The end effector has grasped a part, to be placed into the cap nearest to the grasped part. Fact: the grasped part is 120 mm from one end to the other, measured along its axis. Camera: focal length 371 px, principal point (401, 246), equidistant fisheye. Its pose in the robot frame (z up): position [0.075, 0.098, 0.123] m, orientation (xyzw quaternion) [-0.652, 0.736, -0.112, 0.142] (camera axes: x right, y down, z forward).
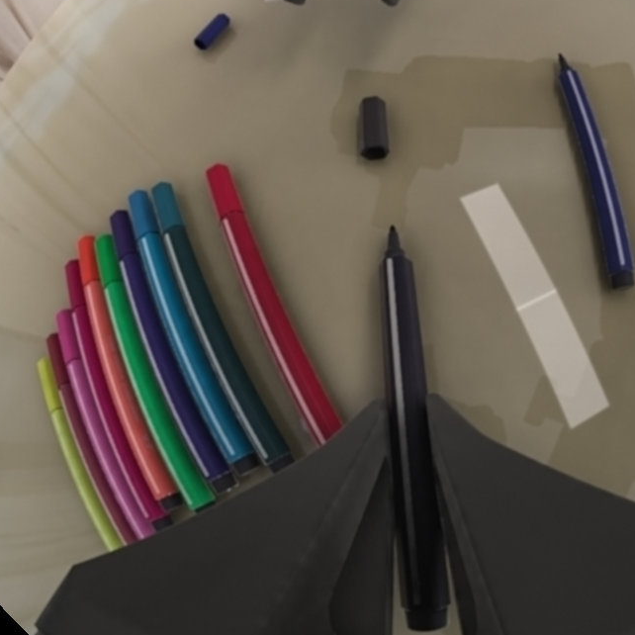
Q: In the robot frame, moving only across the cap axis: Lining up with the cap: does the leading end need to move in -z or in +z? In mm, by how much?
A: 0.2 mm -z
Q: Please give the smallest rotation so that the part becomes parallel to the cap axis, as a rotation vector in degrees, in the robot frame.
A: [0, -20, -1]
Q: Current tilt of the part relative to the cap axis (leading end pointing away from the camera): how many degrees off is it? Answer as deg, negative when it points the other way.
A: 20
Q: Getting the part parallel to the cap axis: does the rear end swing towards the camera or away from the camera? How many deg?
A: 20° away
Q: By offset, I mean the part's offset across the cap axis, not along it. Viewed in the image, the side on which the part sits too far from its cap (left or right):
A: Right
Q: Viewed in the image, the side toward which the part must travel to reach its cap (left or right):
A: Left
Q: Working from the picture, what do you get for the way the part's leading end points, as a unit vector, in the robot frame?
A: [0.94, 0.00, -0.35]
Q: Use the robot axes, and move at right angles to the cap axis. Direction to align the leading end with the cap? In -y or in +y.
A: +y
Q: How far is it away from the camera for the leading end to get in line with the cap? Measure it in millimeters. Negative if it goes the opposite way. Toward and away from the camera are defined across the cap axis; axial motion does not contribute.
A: 0.5
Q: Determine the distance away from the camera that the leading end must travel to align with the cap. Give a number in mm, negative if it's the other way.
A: 0.5
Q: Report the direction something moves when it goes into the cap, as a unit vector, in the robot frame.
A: [1.00, -0.02, 0.00]
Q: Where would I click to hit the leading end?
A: (392, 224)
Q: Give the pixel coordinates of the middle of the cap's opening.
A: (375, 153)
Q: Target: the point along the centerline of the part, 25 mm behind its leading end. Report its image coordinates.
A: (397, 283)
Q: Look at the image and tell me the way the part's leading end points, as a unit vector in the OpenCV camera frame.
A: [-0.08, -0.75, 0.66]
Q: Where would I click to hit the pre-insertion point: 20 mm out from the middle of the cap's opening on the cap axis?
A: (378, 198)
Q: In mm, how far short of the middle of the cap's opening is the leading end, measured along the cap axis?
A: 31.0 mm
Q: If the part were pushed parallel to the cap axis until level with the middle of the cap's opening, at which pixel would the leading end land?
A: (386, 151)
